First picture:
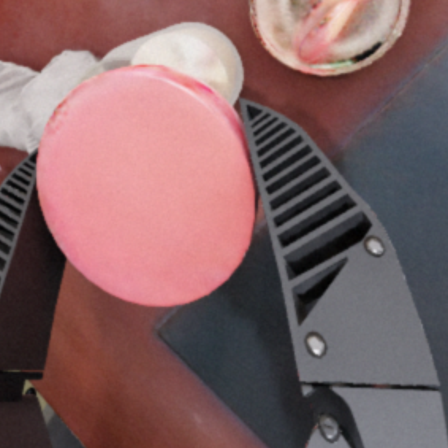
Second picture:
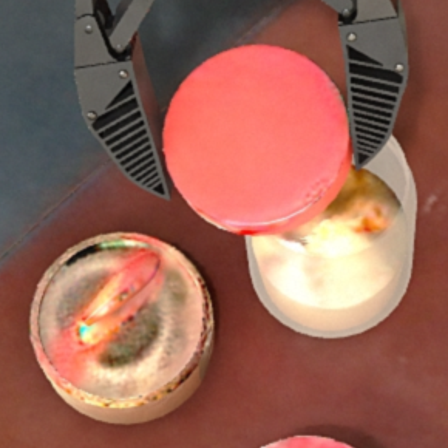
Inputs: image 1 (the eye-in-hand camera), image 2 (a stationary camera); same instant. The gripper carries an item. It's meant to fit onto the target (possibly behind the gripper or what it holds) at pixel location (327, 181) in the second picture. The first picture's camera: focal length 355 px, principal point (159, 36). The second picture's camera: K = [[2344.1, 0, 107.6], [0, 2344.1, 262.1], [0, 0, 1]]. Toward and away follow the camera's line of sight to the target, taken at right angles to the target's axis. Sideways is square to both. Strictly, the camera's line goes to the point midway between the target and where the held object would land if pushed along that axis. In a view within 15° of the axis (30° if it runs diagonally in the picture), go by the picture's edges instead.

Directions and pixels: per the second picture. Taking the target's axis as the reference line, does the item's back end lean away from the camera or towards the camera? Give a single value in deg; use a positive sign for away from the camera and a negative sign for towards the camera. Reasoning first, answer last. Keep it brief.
Leading end at (260, 144)
10 mm back along its center line: (257, 138)
If it were straight, that would be at (259, 135)
The difference has a component of 2.8 px towards the camera
At about 2.44 px/mm, that's 2.8 / 2.44 = 1.1 mm
Its back end leans asin(1.1 / 10) = 6° that way, so its leading end points away from the camera
Answer: -6
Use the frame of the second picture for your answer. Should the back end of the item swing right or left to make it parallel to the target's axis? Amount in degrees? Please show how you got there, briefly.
Leading end at (260, 144)
10 mm back along its center line: (257, 138)
If it were straight, that would be at (259, 135)
The difference has a component of 2.6 px left
At about 2.62 px/mm, that's 2.6 / 2.62 = 1.0 mm
Its back end leans asin(1.0 / 10) = 6° that way, so its leading end points right
Answer: Right, 6 degrees
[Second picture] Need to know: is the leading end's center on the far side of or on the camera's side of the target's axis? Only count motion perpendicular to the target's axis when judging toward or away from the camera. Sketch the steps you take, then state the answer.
The second picture: leading end at (260, 144), target at (327, 181)
The first picture: leading end at (151, 168), target at (127, 126)
Let g be the gap along the axis, d the offset away from the second picture's camera, and s the offset to the right in the second picture
s ≈ -25.3 mm
In the second picture it looks 14.9 mm out along the axis: 0.34 g + 0.94 d + 0.04 s = 14.9
In the first picture it looks 2.4 mm out along the axis: 0.59 g + 0.37 d + 0.72 s = 2.4
Solving: g = 31.5 mm, d = 5.5 mm
Answer: Far side
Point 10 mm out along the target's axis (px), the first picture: (116, 135)
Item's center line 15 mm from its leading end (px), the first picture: (134, 187)
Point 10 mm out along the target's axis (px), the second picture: (327, 172)
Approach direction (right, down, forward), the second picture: [0.10, 0.31, 0.94]
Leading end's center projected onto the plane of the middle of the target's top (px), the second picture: (263, 173)
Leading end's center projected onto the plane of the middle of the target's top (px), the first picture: (181, 132)
